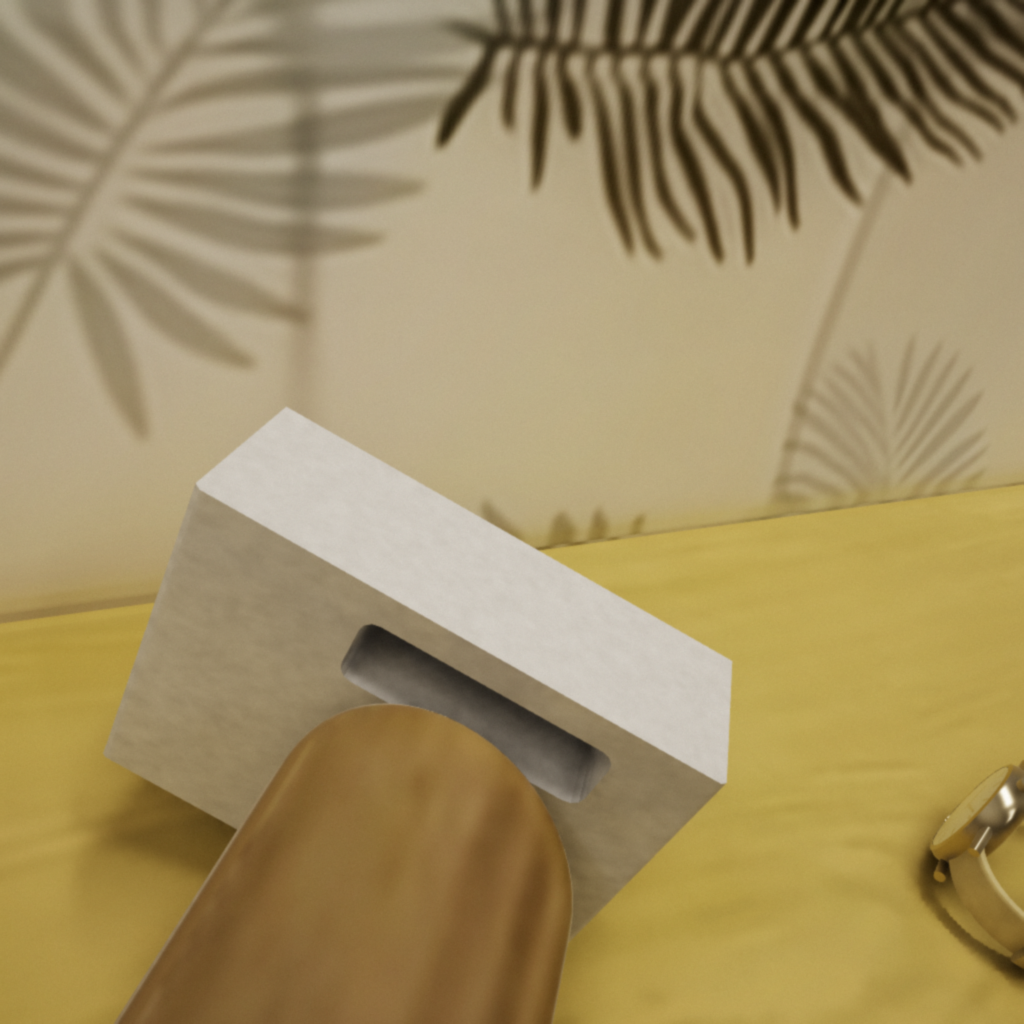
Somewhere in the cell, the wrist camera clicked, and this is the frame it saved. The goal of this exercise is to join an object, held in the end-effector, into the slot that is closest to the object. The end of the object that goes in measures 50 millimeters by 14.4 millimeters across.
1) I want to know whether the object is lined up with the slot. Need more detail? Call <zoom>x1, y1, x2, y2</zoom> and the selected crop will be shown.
<zoom>170, 444, 750, 1024</zoom>
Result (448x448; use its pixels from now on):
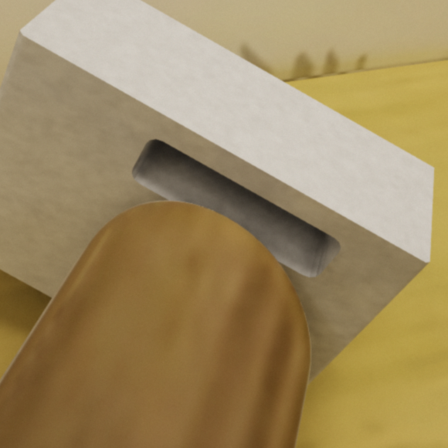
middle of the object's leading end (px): (224, 236)
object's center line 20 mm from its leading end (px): (197, 304)
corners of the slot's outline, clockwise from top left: (150, 134), (345, 244), (314, 281), (128, 177)
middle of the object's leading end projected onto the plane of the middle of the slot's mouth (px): (232, 215)
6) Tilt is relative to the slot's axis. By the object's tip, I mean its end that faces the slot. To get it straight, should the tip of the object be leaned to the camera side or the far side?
Lean it 2° to the camera side.
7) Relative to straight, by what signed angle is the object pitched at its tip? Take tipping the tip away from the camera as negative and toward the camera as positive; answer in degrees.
-2°
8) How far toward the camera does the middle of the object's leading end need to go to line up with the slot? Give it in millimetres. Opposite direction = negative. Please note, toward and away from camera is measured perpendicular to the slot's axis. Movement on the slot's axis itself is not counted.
2
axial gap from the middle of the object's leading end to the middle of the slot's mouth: 7 mm
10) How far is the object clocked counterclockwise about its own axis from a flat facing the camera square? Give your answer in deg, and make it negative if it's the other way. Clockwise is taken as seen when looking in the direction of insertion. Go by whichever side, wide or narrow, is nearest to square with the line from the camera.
-15
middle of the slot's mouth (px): (234, 210)
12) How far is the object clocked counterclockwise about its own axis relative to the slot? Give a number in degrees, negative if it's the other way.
-6
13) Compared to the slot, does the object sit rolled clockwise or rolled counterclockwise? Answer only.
clockwise
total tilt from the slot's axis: 2 degrees
